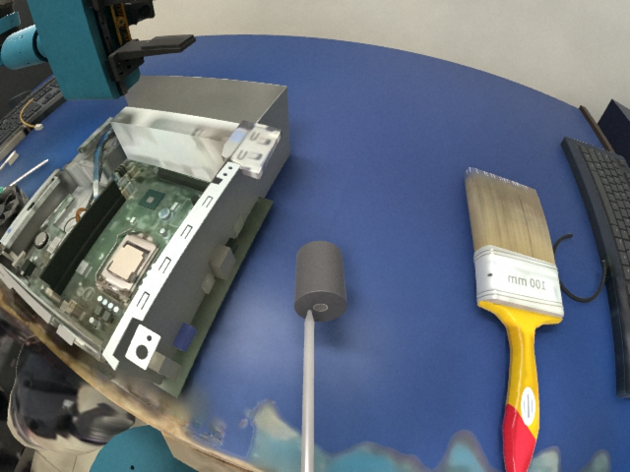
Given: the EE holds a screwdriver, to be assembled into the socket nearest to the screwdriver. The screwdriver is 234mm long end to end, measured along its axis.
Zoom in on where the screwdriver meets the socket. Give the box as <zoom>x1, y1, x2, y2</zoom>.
<zoom>270, 270, 370, 370</zoom>
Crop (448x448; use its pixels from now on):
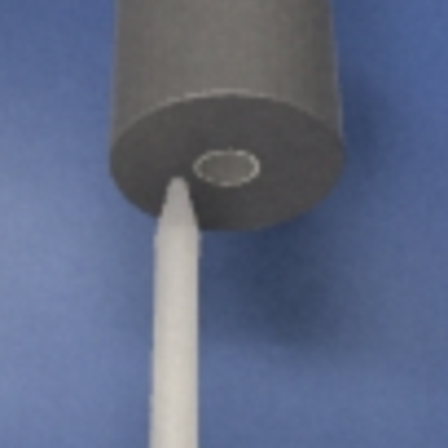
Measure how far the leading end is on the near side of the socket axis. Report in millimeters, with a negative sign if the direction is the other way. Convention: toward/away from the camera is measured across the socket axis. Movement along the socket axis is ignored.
0.6
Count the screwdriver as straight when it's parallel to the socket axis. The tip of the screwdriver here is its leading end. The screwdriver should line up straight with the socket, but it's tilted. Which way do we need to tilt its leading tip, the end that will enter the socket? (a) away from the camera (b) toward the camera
b
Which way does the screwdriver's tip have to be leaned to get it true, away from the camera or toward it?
Toward
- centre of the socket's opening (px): x=226, y=167
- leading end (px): x=178, y=181
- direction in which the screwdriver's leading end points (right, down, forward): [0.01, -0.58, 0.81]
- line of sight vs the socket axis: 54°
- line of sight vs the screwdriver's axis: 49°
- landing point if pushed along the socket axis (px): x=178, y=165
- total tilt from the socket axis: 6°
